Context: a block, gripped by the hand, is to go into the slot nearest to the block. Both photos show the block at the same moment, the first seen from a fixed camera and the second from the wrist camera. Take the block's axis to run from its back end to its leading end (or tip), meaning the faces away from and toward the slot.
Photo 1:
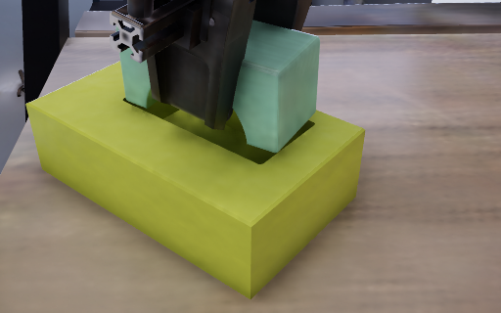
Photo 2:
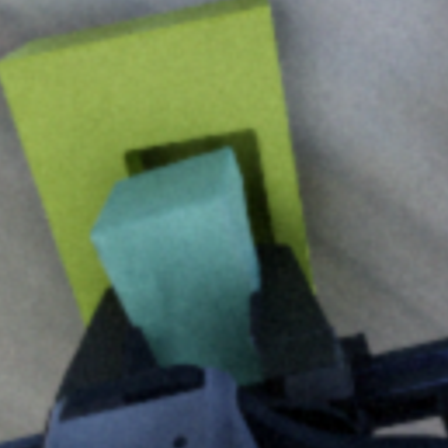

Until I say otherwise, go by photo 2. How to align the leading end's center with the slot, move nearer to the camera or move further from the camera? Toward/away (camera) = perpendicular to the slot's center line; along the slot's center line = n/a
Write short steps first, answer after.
Photo 2: leading end at [215, 271], slot at [214, 259]
Photo 1: leading end at [219, 107], slot at [216, 111]
Let g be the gap along the axis, d the offset away from photo 2's camera, and s the offset to the right in photo 2
s ≈ 0.3 mm
In photo 2 it looks 3.0 mm out along the axis: 0.46 g + 0.89 d = 3.0
In photo 1 it looks 1.4 mm out along the axis: 0.85 g - 0.44 d + 0.27 s = 1.4
Solving: g = 2.6 mm, d = 2.0 mm
Answer: nearer

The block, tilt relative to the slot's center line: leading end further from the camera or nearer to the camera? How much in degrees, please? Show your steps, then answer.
Leading end at [215, 271]
20 mm back along its center line: [209, 314]
If it were straight, that would be at [211, 313]
The difference has a component of 1.6 px further from the camera
At about 3.72 px/mm, that's 1.6 / 3.72 = 0.4 mm
Its back end leans asin(0.4 / 20) = 1° that way, so its leading end points nearer to the camera
Answer: 1° nearer

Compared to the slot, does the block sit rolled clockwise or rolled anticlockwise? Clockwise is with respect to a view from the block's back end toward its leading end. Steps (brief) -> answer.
Across its leading end, its midline runs from [162, 286] to [269, 256]
Matched to the slot, that would run from [159, 280] to [271, 263]
So it's rolled about 8° anticlockwise
Answer: anticlockwise

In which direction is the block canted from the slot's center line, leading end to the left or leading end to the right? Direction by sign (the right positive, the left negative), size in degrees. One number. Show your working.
Leading end at [215, 271]
20 mm back along its center line: [209, 314]
If it were straight, that would be at [211, 313]
The difference has a component of 1.4 px to the left
At about 4.38 px/mm, that's 1.4 / 4.38 = 0.3 mm
Its back end leans asin(0.3 / 20) = 1° that way, so its leading end points to the right
Answer: 1
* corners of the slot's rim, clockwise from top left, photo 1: [121, 99], [182, 68], [317, 122], [260, 165]
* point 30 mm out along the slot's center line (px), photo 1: [213, 32]
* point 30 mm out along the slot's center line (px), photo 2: [209, 323]
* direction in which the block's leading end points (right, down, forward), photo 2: [0.06, -0.48, 0.87]
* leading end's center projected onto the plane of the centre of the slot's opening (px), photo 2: [215, 266]
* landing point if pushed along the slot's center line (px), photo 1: [220, 113]
